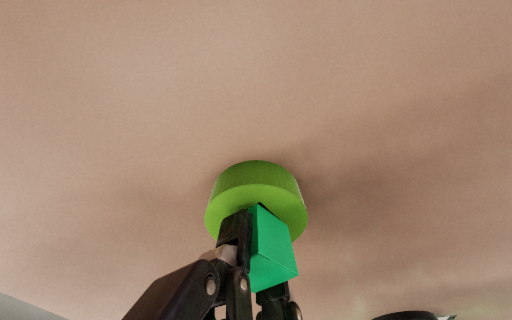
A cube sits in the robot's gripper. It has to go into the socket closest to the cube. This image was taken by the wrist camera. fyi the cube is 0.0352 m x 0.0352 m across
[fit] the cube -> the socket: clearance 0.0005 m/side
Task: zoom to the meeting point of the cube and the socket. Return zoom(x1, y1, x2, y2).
zoom(170, 150, 310, 290)
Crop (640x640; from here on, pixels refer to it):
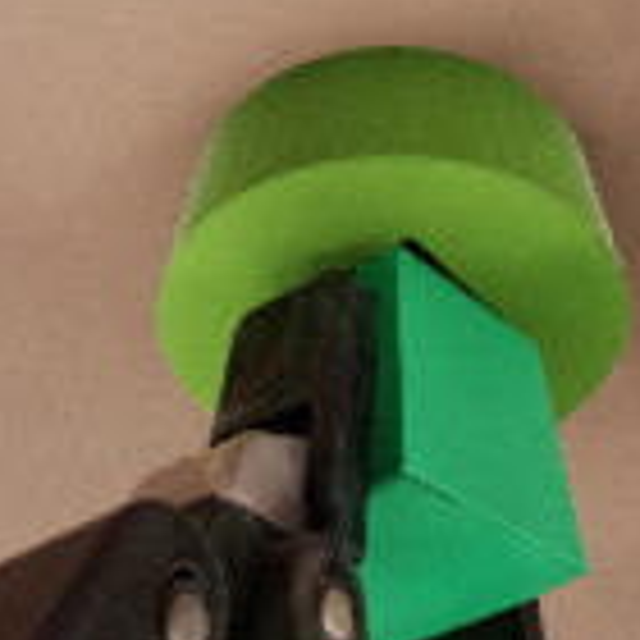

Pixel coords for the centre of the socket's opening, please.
[393, 340]

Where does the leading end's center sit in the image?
[394, 347]

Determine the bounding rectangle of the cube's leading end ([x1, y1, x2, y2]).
[248, 241, 538, 434]

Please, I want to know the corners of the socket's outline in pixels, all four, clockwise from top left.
[246, 331], [411, 235], [537, 349], [380, 425]

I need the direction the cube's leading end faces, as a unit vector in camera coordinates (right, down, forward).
[-0.03, -0.51, 0.86]

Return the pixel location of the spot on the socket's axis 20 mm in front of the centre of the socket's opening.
[394, 453]

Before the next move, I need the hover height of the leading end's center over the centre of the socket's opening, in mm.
2.6 mm

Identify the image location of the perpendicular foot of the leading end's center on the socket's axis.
[394, 353]

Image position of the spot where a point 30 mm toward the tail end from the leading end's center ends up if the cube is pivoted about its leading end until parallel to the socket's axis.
[396, 537]

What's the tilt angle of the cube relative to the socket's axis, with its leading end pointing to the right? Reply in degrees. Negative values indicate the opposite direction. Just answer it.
-1.2

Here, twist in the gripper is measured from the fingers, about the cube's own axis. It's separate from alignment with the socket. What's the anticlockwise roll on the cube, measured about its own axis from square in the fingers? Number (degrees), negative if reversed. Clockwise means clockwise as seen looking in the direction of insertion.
+6.8

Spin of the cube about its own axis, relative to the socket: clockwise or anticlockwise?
Anticlockwise
